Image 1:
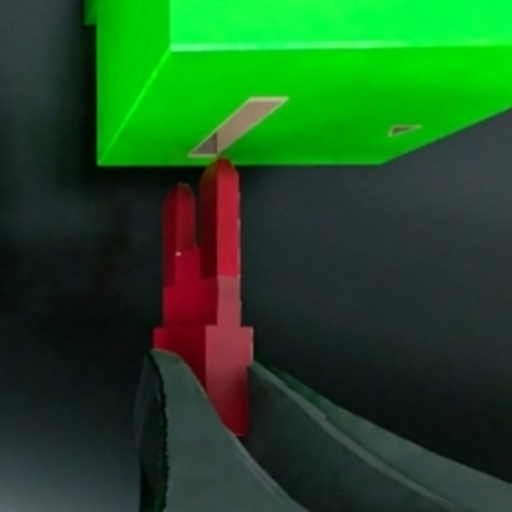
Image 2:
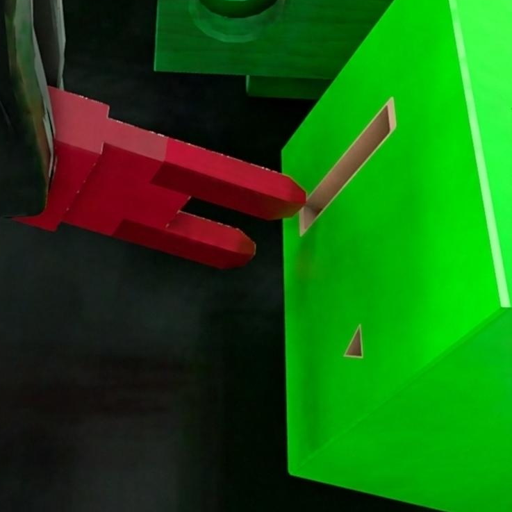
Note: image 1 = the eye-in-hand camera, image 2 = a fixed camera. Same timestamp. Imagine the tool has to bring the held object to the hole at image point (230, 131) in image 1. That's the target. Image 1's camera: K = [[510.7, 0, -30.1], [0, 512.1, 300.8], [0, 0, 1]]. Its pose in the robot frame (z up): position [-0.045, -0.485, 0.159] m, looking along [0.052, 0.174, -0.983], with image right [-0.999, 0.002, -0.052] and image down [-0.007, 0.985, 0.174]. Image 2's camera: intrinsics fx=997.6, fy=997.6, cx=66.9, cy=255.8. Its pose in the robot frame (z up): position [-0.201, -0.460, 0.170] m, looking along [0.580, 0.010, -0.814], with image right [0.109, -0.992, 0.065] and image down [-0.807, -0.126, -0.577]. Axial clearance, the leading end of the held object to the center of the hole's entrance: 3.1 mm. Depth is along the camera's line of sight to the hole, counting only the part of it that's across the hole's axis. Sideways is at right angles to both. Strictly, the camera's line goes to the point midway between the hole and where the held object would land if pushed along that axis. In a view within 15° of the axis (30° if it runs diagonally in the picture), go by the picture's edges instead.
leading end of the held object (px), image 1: [196, 174]
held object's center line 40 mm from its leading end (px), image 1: [198, 344]
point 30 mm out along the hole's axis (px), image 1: [233, 280]
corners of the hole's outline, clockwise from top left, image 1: [190, 154], [248, 101], [283, 101], [216, 154]
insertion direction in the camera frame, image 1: [0.01, -1.00, 0.06]
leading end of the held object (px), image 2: [274, 231]
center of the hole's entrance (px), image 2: [343, 170]
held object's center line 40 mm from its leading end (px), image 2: [58, 164]
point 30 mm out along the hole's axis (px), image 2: [170, 119]
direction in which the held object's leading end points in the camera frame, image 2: [0.94, 0.27, 0.18]
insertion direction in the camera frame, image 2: [0.95, 0.25, 0.18]
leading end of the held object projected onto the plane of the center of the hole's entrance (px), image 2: [290, 235]
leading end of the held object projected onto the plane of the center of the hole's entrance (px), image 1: [196, 161]
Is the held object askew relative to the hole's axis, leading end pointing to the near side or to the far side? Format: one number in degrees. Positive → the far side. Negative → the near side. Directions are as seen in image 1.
1.2
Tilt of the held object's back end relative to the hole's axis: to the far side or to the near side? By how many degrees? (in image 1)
near side, 1.2 deg
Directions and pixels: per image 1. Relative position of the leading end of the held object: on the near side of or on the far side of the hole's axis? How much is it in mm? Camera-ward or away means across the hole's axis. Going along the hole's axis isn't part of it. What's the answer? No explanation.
far side, 17.2 mm
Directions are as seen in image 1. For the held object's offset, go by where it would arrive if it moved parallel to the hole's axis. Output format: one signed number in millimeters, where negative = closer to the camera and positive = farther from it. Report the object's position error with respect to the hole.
17.2
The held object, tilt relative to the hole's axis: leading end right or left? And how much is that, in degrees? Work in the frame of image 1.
right, 0.3 deg
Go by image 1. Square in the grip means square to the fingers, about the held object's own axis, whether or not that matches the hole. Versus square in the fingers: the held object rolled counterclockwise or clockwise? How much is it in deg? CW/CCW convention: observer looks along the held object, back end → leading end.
clockwise, 6.2 deg
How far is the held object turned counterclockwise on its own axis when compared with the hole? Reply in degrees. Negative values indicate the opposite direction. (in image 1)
-5.7
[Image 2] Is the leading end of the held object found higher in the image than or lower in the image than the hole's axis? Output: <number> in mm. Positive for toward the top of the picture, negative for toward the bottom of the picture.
-12.9
